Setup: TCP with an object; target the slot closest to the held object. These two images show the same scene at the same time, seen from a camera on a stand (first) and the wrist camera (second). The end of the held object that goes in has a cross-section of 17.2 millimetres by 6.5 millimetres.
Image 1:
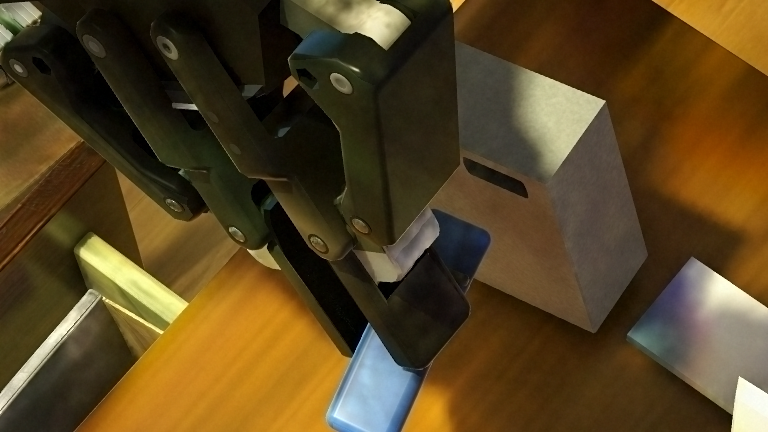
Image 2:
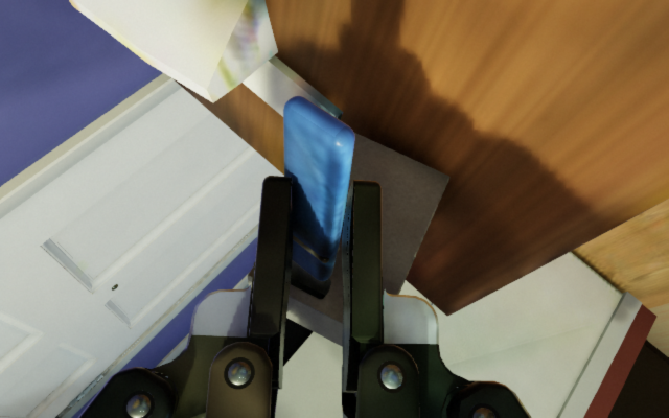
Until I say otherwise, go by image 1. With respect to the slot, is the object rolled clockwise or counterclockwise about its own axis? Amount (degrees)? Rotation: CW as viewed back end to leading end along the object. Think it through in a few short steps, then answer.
Across its leading end, its midline runs from (430, 206) to (493, 234)
Matched to the slot, that would run from (431, 210) to (492, 230)
So it's rolled about 15° clockwise
Answer: Clockwise, 15°
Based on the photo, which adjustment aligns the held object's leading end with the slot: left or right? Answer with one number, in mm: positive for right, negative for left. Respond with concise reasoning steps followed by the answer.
Leading end at (461, 220), slot at (495, 177)
Gap along the axis ≈ 13.6 mm
Pushed straight in, it lands at (493, 176)
Its miss has a component of 1.9 px left
Scale that way ≈ 4.26 px/mm
Offset = 1.9 / 4.26 = 0.4 mm
Answer: 0.4
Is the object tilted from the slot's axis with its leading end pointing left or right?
Left
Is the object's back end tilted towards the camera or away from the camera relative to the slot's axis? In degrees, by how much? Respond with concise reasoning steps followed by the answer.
If it were straight, the object would be seen about 68° from end-on
It's seen about 74° from end-on
Its back end leans 74 - 68 = 6° away from the camera, so its leading end points towards the camera
Answer: Away, 6°
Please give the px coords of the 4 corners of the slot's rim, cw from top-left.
(460, 154), (524, 182), (530, 200), (466, 172)
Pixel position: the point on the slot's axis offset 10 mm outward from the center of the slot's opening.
(472, 209)
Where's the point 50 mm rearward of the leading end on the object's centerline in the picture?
(366, 409)
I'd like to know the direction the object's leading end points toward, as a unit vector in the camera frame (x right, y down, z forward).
[0.44, -0.86, 0.26]
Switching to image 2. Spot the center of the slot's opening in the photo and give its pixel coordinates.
(303, 278)
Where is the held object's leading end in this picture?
(307, 263)
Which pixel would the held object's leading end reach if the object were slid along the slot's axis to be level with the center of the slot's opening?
(304, 279)
